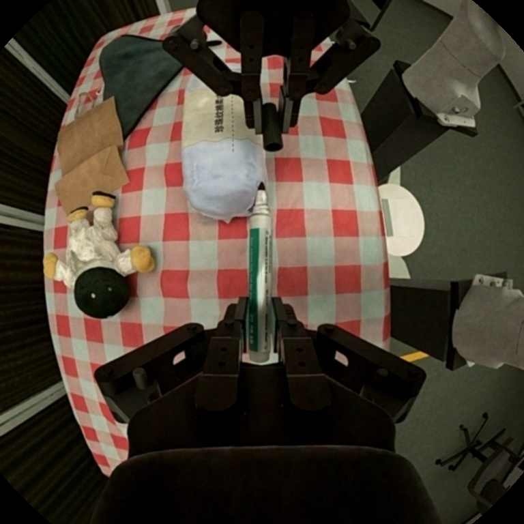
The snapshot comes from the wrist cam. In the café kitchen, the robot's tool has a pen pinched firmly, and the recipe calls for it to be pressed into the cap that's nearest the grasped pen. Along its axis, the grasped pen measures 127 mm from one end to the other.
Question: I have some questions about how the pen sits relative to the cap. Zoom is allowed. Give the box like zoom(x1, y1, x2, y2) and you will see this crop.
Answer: zoom(190, 130, 300, 240)
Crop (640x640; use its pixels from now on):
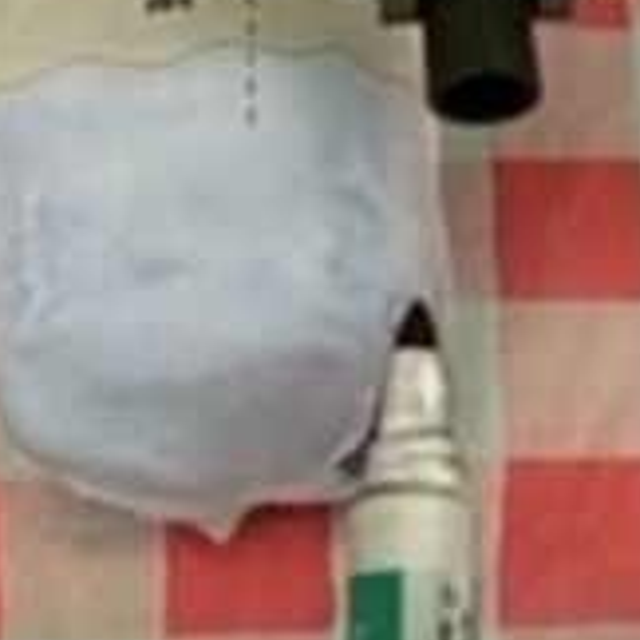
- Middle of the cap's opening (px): [484, 98]
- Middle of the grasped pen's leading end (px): [417, 301]
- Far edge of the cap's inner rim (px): [485, 120]
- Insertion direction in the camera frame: [-0.08, -1.00, 0.03]
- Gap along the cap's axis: 32.9 mm
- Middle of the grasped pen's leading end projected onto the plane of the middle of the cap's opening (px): [398, 77]
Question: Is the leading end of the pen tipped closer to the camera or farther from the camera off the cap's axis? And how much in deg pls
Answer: Farther, 0.5°
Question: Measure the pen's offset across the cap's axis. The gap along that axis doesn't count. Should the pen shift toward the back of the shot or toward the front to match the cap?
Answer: Toward the back
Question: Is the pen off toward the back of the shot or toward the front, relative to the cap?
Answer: Toward the front
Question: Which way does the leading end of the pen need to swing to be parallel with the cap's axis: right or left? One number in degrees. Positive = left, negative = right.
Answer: 5.1
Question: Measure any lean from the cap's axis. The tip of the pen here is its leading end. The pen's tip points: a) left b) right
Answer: b
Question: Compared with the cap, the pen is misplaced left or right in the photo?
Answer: Left
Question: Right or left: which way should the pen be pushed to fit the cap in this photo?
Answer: It should be pushed to the right.
